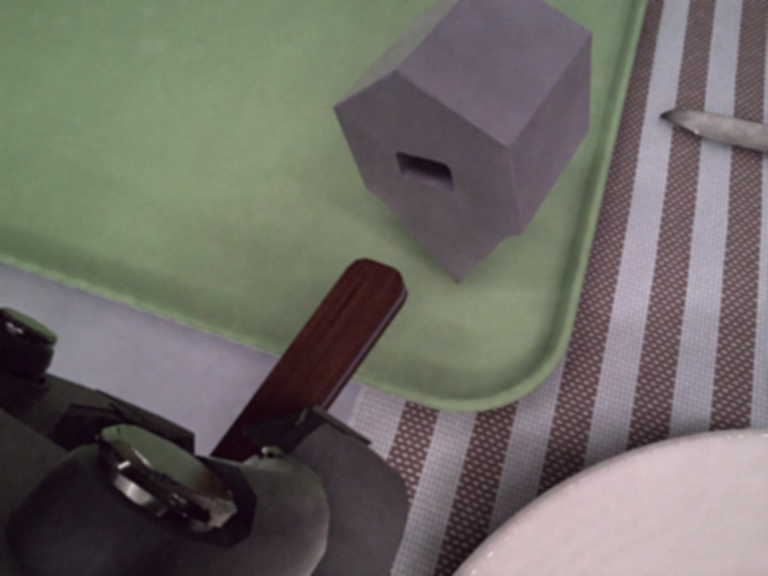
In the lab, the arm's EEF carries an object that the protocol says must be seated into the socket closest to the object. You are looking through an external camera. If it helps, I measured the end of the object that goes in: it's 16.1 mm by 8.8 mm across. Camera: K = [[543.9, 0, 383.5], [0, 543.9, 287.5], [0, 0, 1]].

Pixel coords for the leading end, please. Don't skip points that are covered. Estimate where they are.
x=386, y=270
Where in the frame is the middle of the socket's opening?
x=424, y=171
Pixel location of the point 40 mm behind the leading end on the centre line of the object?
x=289, y=406
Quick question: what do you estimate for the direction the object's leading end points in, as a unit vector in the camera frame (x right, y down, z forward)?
[0.54, -0.76, 0.37]
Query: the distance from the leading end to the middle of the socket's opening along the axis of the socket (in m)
0.0296 m
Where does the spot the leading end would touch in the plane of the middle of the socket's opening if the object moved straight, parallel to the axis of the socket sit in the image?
x=447, y=189
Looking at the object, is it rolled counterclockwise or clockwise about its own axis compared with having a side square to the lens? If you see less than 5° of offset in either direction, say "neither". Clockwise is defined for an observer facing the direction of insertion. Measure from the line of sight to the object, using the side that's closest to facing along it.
Counterclockwise
